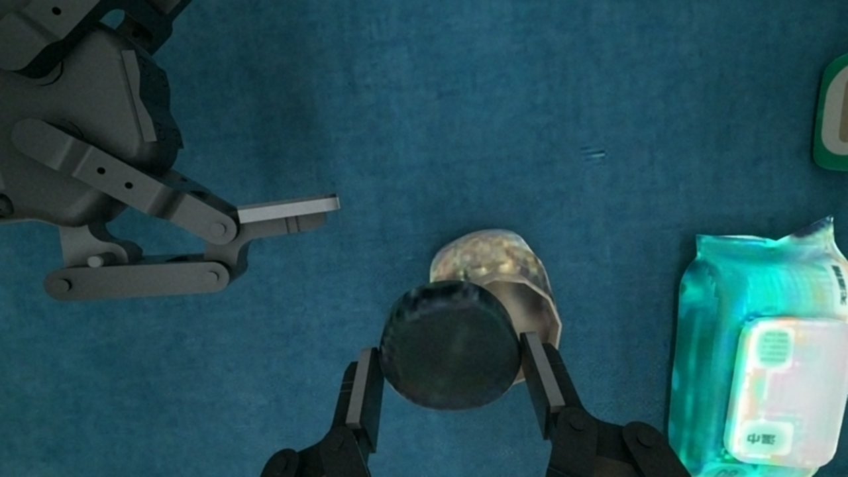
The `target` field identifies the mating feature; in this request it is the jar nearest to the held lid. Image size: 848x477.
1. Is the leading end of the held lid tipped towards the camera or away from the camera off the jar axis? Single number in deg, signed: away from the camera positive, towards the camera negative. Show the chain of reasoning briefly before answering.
If it were straight, the held lid would be seen about 26° from end-on
It's seen about 42° from end-on
Its back end leans 42 - 26 = 16° away from the camera, so its leading end points towards the camera
Final answer: -16
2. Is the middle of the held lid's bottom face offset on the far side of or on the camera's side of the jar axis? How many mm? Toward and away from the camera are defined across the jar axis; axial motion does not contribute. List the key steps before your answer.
Leading end at (449,339), jar at (503,333)
Gap along the axis ≈ 15.5 mm
Pushed straight on, it lands at (448,325)
Its miss has a component of 19.1 px towards the camera
Scale that way ≈ 1.77 px/mm
Offset = 19.1 / 1.77 = 10.8 mm
Final answer: 10.8 mm to the camera's side
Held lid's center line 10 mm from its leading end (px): (450,354)
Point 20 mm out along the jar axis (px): (511,352)
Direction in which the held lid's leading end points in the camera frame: [0.01, -0.42, 0.91]
